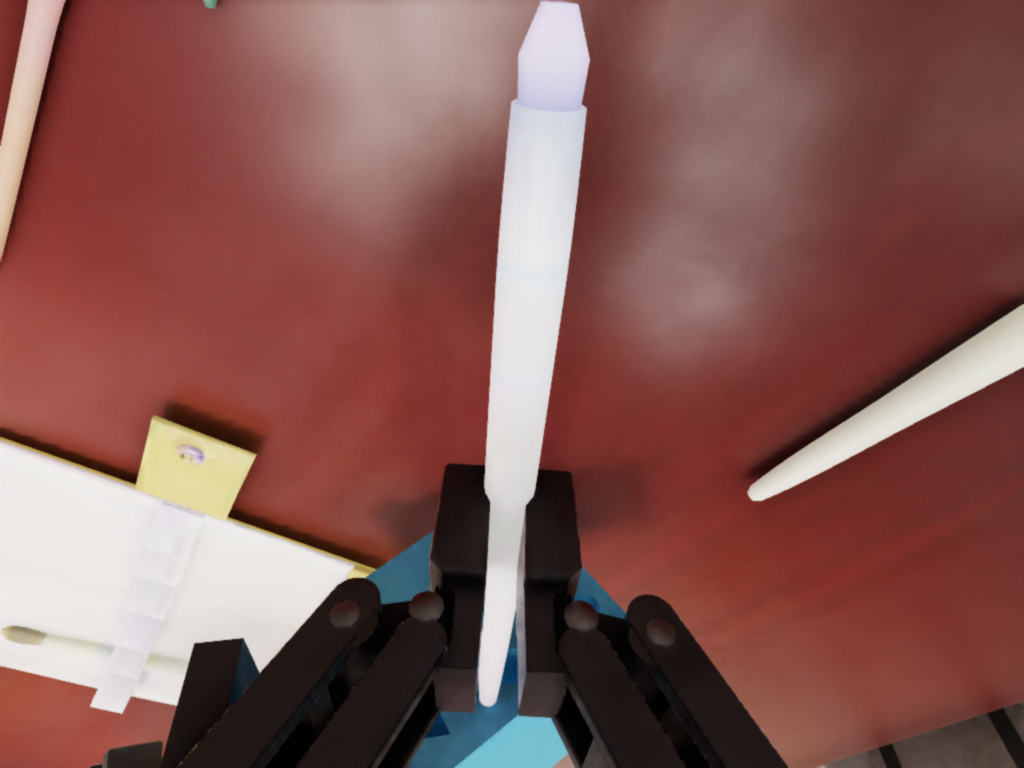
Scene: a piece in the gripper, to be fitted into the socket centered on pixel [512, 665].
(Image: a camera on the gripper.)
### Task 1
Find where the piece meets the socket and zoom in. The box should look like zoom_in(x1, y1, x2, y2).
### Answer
zoom_in(390, 588, 570, 768)
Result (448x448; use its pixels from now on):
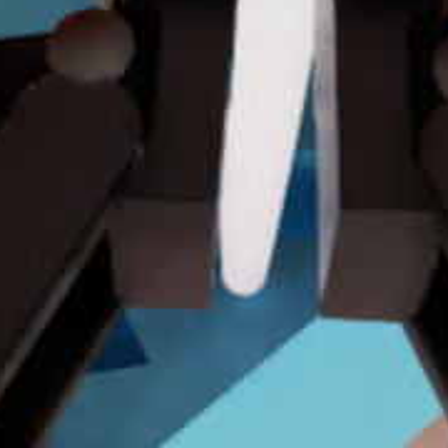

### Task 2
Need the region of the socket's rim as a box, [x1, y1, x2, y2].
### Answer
[263, 150, 347, 238]

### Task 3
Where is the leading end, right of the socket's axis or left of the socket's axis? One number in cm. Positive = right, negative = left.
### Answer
-0.63

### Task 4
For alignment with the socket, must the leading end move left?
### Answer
no

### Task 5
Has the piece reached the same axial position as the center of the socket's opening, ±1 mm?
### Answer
yes

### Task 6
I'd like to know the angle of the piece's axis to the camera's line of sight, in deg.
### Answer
20.8 degrees

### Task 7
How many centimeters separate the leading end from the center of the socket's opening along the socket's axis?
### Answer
0.04 cm

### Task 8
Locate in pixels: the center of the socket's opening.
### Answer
[305, 193]

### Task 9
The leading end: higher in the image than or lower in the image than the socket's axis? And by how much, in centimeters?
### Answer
lower, 0.76 cm

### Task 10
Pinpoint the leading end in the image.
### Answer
[243, 277]

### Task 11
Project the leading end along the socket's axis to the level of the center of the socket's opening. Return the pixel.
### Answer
[245, 279]
